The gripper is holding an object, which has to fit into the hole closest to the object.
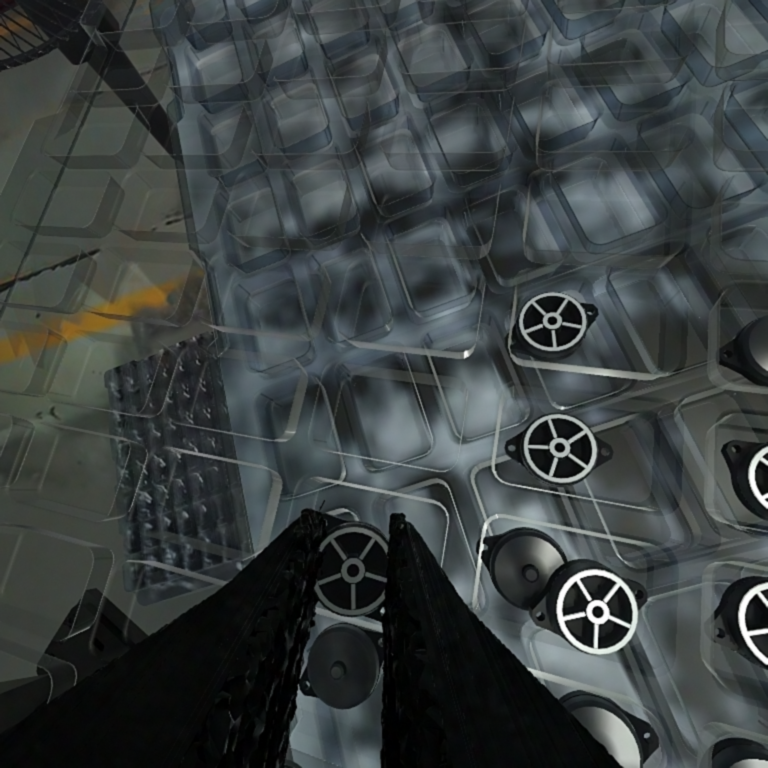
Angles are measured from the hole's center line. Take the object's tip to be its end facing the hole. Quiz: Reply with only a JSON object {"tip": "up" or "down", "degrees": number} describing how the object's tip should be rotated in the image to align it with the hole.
{"tip": "down", "degrees": 8}
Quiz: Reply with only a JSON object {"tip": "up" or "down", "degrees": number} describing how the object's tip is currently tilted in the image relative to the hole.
{"tip": "up", "degrees": 8}
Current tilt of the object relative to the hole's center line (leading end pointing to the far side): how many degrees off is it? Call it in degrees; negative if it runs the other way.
14
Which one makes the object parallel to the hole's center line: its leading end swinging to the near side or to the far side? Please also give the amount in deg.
Near side, 14°
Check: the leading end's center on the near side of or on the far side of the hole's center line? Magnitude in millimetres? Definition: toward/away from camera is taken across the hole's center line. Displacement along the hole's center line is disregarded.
Near side, 0.1 mm
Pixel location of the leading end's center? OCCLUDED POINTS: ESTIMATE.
(353, 564)
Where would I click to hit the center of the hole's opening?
(363, 538)
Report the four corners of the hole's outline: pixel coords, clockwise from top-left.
(300, 472), (452, 502), (435, 615), (277, 573)
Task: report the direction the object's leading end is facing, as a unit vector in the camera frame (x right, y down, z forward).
[-0.05, 0.21, 0.98]
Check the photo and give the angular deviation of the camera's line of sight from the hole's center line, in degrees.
16°
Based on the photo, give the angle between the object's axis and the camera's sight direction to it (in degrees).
10°
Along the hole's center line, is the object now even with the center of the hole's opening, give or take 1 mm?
No
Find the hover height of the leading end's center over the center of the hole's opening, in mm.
13.6 mm
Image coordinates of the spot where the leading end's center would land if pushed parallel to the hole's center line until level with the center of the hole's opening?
(368, 558)
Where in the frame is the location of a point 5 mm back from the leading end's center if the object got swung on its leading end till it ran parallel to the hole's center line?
(346, 567)
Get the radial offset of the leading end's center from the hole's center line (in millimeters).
5.1 mm
